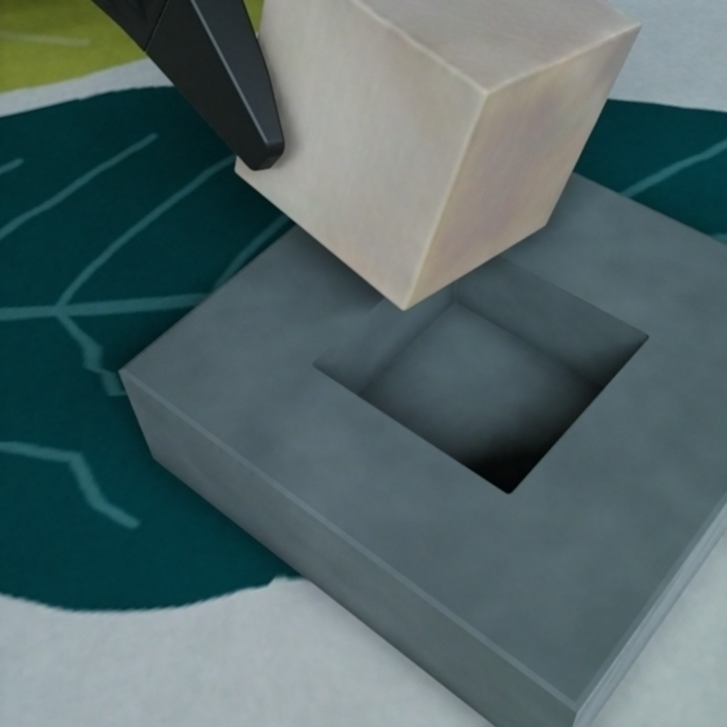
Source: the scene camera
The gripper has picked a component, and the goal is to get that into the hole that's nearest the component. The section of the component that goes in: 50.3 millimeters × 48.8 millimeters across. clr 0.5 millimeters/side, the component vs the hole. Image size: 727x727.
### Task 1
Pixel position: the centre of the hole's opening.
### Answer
[480, 350]

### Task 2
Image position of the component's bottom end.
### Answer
[393, 200]

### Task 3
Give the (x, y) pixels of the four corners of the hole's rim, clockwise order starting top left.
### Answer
[310, 365], [454, 231], [650, 335], [512, 497]

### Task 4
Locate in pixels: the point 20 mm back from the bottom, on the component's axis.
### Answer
[418, 123]

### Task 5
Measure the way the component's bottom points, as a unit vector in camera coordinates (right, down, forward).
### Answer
[-0.23, 0.65, 0.72]

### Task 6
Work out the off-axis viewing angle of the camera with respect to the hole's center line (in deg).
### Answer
39

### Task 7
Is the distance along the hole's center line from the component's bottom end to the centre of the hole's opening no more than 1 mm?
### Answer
No

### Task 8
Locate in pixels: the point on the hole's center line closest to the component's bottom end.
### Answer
[483, 301]

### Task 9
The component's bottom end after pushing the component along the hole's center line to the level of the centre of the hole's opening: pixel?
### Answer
[395, 250]

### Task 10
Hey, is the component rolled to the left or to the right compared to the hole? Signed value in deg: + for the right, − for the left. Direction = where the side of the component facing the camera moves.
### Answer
-3

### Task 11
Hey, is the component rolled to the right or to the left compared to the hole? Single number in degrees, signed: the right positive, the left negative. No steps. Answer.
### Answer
-3

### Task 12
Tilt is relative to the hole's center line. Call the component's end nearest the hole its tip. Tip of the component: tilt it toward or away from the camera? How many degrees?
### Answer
Away, 5°

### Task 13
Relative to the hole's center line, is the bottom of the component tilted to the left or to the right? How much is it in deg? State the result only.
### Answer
16 degrees left

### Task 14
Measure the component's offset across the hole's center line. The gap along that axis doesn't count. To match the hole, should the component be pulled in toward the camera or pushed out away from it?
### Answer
Pulled in

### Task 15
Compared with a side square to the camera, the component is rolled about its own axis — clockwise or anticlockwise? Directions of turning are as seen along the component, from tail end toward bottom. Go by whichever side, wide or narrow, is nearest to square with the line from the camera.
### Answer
Clockwise

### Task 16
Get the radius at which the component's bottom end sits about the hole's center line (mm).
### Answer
35
